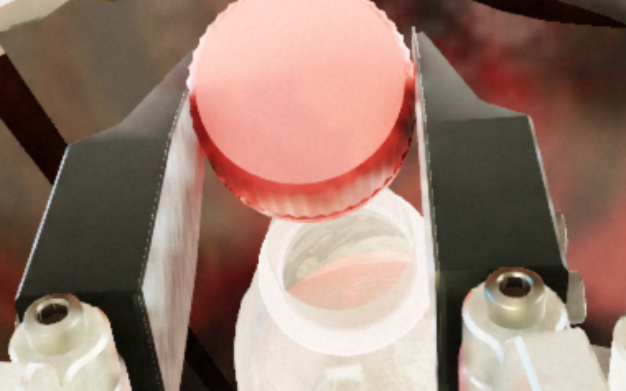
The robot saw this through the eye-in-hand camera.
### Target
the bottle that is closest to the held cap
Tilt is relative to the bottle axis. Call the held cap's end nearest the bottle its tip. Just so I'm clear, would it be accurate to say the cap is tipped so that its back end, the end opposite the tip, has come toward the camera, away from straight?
Yes

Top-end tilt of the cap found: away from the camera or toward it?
The top end is tilted 15° toward the camera.

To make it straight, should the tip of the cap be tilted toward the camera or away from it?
The tip should be tilted 15° toward the camera.

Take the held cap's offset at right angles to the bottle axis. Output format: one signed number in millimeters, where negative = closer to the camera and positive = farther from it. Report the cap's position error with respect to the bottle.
4
